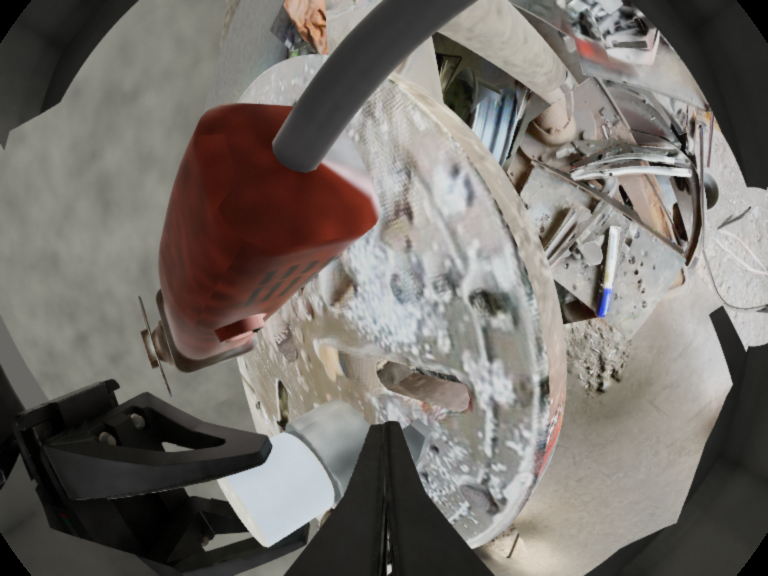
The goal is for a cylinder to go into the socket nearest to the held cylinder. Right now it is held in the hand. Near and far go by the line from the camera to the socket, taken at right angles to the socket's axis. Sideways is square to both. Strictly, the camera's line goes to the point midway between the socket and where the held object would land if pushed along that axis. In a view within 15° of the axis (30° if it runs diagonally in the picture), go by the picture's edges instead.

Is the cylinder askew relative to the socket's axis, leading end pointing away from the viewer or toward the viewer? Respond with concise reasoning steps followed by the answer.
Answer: If it were straight, the cylinder would be seen about 78° from end-on
It's seen about 70° from end-on
Its back end leans 78 - 70 = 8° toward the viewer, so its leading end points away from the viewer
Answer: away

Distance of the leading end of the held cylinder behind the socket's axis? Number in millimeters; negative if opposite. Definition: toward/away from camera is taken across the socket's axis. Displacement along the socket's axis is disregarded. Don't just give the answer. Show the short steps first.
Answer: Leading end at [306, 469], socket at [312, 466]
Gap along the axis ≈ 2.7 mm
Pushed straight in, it lands at [312, 465]
Its miss has a component of 0.3 px toward the viewer
Scale that way ≈ 0.56 px/mm
Offset = 0.3 / 0.56 = 0.5 mm
Answer: -0.5
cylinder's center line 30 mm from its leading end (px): [242, 506]
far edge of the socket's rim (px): [305, 471]
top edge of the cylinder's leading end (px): [282, 432]
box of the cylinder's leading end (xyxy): [281, 431, 337, 504]
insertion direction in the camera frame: [0.71, -0.28, 0.65]
